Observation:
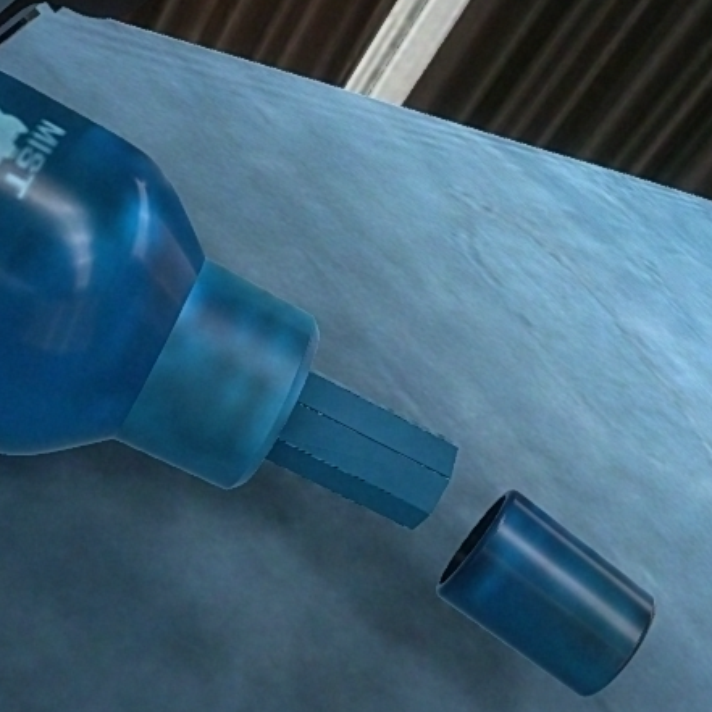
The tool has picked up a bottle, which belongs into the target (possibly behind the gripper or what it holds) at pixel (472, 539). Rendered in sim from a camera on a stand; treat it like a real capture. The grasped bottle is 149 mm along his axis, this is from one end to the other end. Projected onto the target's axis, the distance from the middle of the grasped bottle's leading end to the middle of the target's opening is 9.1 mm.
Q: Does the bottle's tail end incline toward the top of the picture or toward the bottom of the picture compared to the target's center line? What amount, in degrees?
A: Down, 10°
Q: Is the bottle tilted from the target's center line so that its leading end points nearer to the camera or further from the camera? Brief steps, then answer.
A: If it were straight, the bottle would be seen about 87° from end-on
It's seen about 73° from end-on
Its tail end leans 87 - 73 = 14° nearer to the camera, so its leading end points further from the camera
Answer: Further
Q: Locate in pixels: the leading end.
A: x=431, y=484
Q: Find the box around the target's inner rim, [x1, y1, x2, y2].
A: [439, 495, 505, 583]
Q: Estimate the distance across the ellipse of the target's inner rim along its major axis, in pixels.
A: 110 px
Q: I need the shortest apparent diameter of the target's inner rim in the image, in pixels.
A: 12 px
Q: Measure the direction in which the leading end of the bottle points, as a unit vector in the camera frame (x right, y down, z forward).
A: [0.86, 0.43, 0.28]
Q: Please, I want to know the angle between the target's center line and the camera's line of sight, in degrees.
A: 84°
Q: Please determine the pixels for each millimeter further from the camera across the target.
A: 0.8
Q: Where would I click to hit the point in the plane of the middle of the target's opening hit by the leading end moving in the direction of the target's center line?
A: x=485, y=524
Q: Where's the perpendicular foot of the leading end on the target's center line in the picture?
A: x=419, y=499
